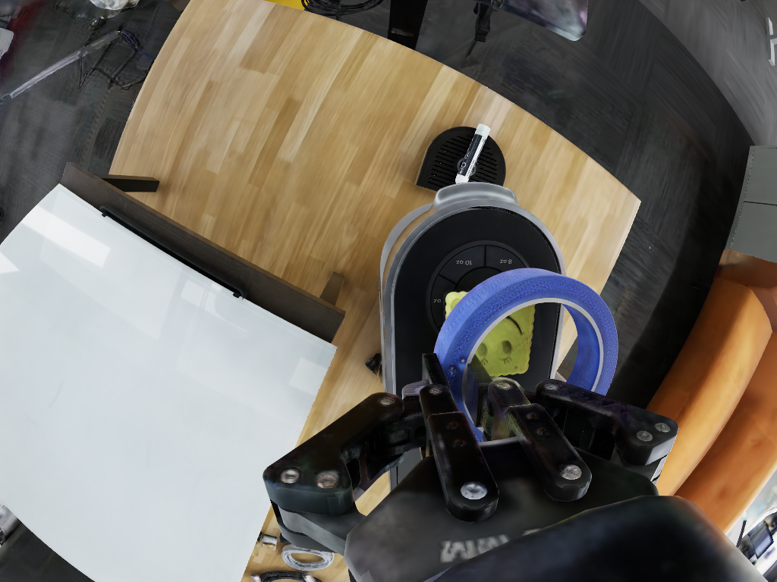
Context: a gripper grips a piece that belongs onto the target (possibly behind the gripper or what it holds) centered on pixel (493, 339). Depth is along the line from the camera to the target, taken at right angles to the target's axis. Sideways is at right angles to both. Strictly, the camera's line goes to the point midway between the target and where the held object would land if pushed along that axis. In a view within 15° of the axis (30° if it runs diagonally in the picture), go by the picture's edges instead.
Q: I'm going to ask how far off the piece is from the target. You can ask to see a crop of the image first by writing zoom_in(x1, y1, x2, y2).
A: zoom_in(390, 240, 630, 480)
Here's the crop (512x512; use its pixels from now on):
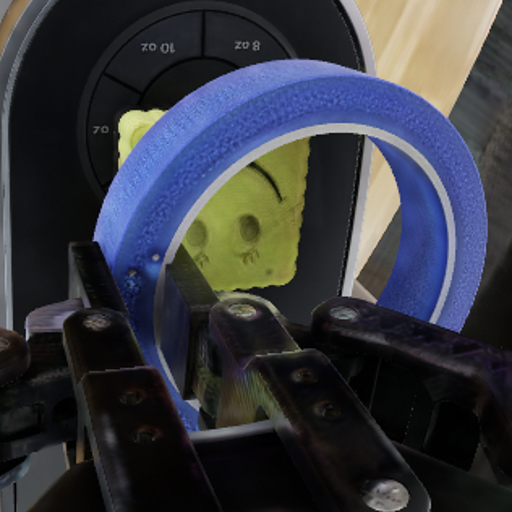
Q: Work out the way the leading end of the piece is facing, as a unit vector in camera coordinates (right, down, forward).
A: [-0.02, -0.20, 0.98]
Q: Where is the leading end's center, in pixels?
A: (279, 253)
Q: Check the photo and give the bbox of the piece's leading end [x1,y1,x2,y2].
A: [91, 59, 438, 414]
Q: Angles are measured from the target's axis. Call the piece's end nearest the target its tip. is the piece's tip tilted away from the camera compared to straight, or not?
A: yes
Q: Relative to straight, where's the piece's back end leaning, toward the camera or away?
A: It's leaning toward the camera.
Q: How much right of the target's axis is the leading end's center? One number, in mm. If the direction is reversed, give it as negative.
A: 4.5
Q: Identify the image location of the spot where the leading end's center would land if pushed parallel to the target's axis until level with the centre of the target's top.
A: (267, 239)
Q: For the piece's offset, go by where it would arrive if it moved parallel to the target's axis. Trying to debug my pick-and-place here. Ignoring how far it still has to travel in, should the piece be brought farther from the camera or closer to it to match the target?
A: Closer
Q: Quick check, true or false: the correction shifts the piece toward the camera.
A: True
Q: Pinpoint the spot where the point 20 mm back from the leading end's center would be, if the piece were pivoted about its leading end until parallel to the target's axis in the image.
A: (311, 287)
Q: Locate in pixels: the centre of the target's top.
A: (220, 211)
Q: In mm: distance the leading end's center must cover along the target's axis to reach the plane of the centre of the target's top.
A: 8.8 mm
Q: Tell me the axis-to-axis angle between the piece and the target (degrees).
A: 3.1 degrees
